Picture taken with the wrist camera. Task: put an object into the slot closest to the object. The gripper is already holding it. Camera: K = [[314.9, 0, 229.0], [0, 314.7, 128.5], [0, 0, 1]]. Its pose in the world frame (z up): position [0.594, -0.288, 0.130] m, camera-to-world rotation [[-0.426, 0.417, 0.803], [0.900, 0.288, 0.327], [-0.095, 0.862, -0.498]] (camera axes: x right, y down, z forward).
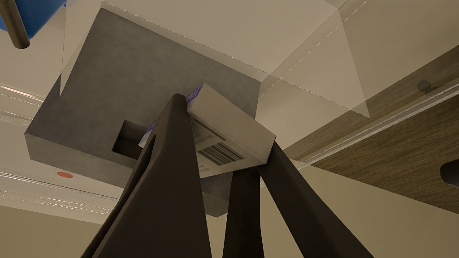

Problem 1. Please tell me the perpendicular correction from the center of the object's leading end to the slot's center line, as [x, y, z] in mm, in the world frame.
[0.0, -7.0, -1.4]
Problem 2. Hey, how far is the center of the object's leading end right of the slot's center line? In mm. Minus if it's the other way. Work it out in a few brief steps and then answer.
Leading end at (173, 152), slot at (156, 148)
Gap along the axis ≈ 3.5 mm
Pushed straight in, it lands at (171, 155)
Its miss has a component of 15.0 px right
Scale that way ≈ 2.19 px/mm
Offset = 15.0 / 2.19 = 6.8 mm
=> 6.8
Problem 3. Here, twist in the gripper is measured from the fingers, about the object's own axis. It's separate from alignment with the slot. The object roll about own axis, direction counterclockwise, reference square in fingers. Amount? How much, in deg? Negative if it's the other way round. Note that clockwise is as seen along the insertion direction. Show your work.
Across its leading end, its midline runs from (144, 134) to (200, 169)
Square in the fingers, that would run from (140, 142) to (202, 161)
So it's rolled about 15° clockwise
=> -15
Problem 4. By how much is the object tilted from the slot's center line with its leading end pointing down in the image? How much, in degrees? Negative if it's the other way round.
-10
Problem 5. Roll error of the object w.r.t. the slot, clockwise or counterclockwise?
Clockwise
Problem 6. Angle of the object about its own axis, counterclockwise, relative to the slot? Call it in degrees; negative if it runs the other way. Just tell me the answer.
-9
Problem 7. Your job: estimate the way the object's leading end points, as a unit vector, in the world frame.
[0.98, -0.13, -0.16]
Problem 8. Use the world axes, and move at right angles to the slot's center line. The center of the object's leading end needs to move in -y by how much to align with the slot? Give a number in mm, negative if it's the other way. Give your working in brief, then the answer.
Move right ≈ -6.8 mm, along [0.00, 0.99, -0.10]
Move down in the image ≈ -2.2 mm, along [0.00, 0.10, 0.99]
y: -6.8 × 0.99 + -2.2 × 0.1 = -7.0 mm
=> 7.0
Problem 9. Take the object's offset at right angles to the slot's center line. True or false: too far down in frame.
True
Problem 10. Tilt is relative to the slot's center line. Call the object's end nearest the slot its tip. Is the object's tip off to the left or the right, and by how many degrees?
The left, 6°
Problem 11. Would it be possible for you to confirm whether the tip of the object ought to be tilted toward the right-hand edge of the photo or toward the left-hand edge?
It ought to be tilted toward the right-hand edge.
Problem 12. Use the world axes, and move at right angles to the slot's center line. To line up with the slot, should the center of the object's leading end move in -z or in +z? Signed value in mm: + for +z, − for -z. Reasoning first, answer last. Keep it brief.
Move right ≈ -6.8 mm, along [0.00, 0.99, -0.10]
Move down in the image ≈ -2.2 mm, along [0.00, 0.10, 0.99]
z: -6.8 × -0.1 + -2.2 × 0.99 = -1.5 mm
=> -1.5
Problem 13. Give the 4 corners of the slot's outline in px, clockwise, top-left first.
(124, 119), (196, 146), (188, 177), (111, 151)
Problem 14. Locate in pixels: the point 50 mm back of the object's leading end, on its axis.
(231, 126)
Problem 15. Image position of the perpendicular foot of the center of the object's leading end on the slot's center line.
(158, 145)
